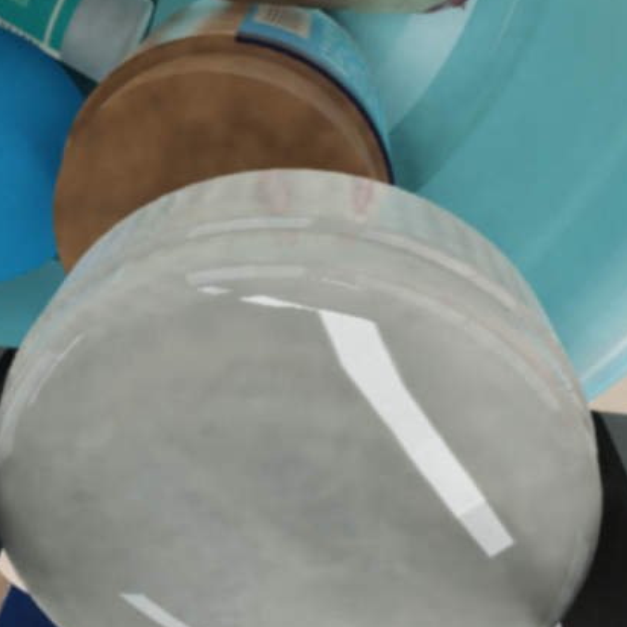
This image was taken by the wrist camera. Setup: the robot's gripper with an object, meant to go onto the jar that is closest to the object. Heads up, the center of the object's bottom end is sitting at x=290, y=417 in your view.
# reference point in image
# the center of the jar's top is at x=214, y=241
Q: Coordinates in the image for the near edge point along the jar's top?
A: x=242, y=72

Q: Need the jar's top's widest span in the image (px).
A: 334 px

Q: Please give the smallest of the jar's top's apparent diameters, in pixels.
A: 298 px

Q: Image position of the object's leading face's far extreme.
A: x=244, y=589

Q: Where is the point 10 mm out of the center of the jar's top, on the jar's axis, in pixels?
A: x=206, y=266

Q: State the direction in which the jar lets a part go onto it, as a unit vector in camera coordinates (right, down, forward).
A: [0.12, -0.54, 0.84]

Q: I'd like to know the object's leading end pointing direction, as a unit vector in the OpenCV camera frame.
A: [0.12, -0.50, 0.86]

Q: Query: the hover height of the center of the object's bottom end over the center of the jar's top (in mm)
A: 46.1 mm

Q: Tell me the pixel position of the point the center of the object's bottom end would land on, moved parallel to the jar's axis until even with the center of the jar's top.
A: x=304, y=261

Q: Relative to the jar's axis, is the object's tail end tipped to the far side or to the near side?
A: near side
